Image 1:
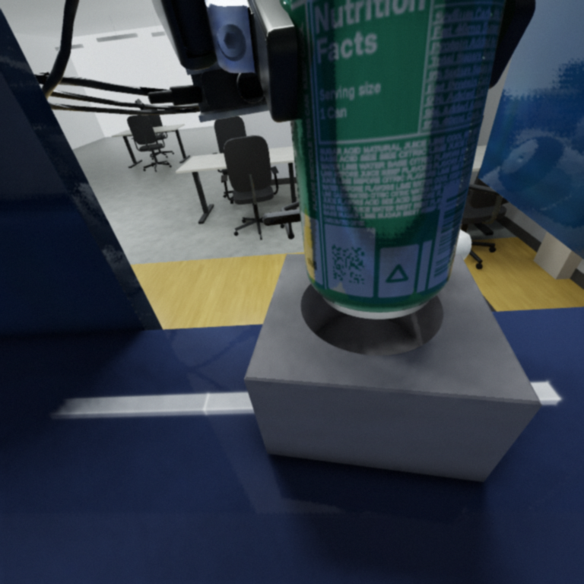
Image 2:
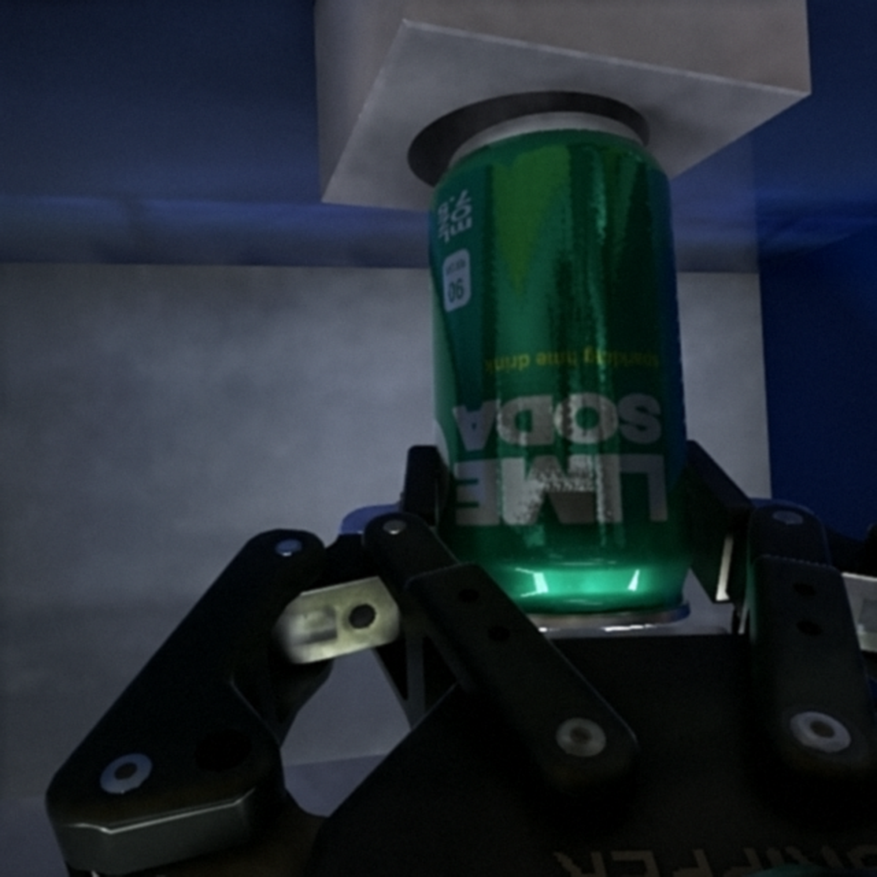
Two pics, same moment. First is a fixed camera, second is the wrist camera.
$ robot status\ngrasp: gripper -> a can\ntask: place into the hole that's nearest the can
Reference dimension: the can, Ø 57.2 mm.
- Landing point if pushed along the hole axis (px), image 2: (543,146)
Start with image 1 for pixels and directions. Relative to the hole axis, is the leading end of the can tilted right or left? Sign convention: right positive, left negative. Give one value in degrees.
3
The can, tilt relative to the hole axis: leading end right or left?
Right
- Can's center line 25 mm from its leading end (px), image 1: (375,232)
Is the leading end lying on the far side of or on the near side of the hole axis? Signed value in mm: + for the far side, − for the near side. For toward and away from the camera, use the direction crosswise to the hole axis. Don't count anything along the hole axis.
5
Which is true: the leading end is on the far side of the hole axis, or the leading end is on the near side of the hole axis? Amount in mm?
5 mm to the far side
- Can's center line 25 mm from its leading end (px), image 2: (548,265)
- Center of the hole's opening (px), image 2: (525,154)
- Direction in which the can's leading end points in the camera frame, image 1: [0.12, 0.83, 0.54]
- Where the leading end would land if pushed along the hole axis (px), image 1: (372,294)
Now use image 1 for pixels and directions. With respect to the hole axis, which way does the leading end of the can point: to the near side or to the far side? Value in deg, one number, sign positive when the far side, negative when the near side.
-4
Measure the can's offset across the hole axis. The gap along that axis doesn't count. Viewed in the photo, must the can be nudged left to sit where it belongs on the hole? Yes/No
Yes
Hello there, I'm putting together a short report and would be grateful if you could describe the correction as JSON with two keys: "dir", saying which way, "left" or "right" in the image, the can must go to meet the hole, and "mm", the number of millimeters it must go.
{"dir": "left", "mm": 2}
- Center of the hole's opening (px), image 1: (368,302)
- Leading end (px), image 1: (373,286)
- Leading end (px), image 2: (544,166)
